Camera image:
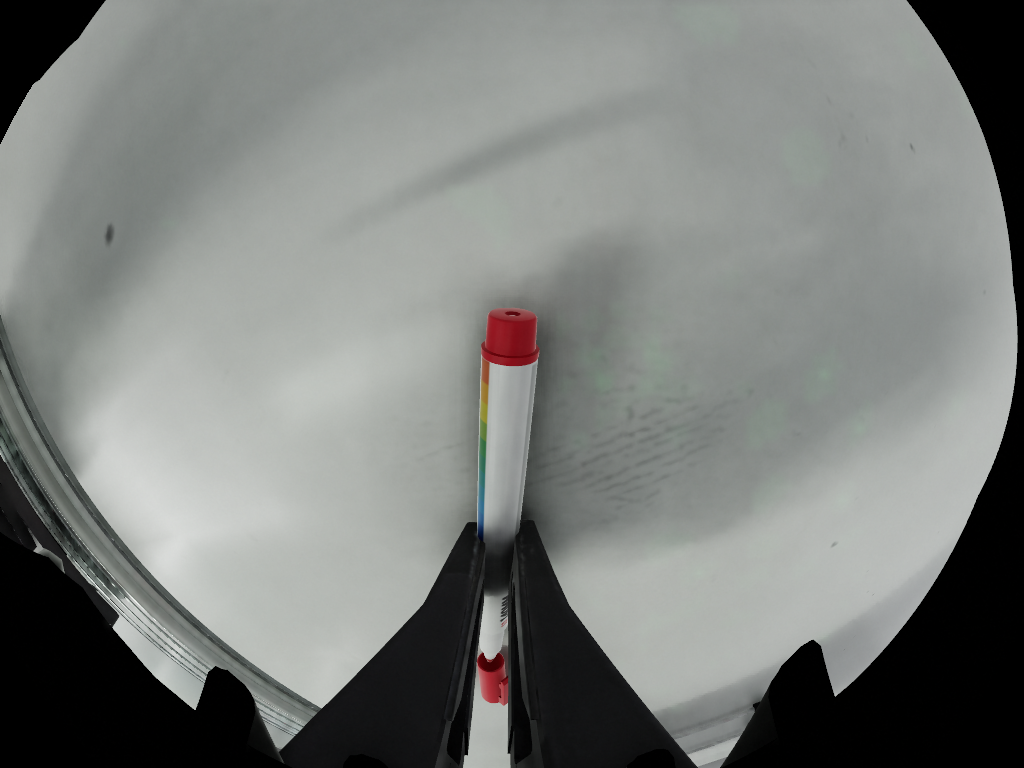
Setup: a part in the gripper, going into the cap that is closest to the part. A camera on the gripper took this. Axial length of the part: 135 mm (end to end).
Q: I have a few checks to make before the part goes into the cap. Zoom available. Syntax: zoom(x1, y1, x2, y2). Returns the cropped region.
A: zoom(450, 610, 550, 710)
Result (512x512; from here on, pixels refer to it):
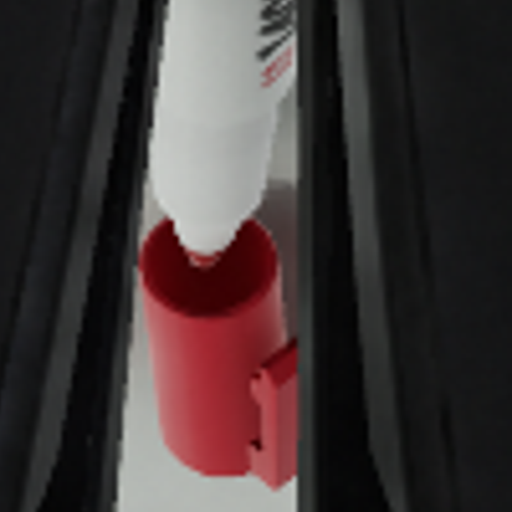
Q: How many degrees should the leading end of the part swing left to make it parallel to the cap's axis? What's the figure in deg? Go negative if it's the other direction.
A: -3
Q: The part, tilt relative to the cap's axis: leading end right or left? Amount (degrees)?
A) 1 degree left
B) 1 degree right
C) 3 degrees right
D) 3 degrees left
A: D
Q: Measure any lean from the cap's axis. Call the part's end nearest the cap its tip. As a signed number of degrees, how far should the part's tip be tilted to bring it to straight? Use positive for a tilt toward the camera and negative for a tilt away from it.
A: +2°
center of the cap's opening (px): (208, 261)
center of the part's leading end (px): (203, 260)
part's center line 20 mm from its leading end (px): (209, 157)
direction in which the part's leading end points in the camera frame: [-0.06, 0.89, 0.45]
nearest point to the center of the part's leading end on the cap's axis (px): (207, 256)
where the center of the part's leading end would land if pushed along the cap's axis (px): (204, 264)
